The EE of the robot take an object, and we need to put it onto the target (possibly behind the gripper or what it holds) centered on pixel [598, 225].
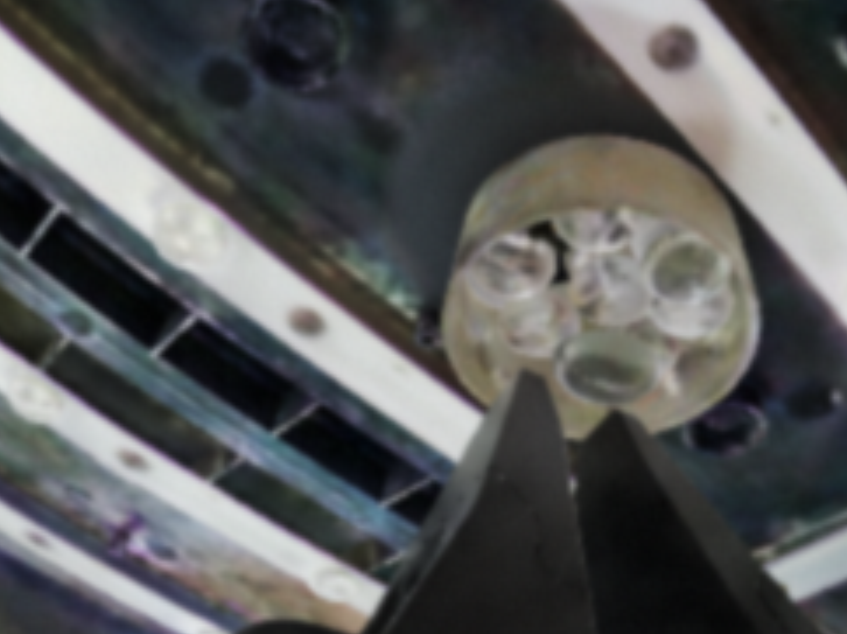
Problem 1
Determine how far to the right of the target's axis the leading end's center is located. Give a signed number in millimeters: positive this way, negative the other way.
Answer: 0.9
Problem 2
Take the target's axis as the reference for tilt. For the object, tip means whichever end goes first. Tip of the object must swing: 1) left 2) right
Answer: 1
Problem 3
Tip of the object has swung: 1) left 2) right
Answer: 2
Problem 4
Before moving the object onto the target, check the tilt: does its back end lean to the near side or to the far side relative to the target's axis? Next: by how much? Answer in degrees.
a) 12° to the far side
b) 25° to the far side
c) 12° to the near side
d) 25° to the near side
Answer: a
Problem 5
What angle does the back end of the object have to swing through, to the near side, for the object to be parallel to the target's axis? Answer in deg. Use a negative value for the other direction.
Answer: 12
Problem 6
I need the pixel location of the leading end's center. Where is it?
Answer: (607,361)
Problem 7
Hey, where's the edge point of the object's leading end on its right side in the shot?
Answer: (663,366)
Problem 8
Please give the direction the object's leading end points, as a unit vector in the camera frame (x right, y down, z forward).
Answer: [0.10, -0.79, 0.60]
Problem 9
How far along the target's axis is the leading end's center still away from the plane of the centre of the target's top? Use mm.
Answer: 32.0 mm
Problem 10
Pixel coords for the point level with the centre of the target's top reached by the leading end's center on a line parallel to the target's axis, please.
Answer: (603,226)
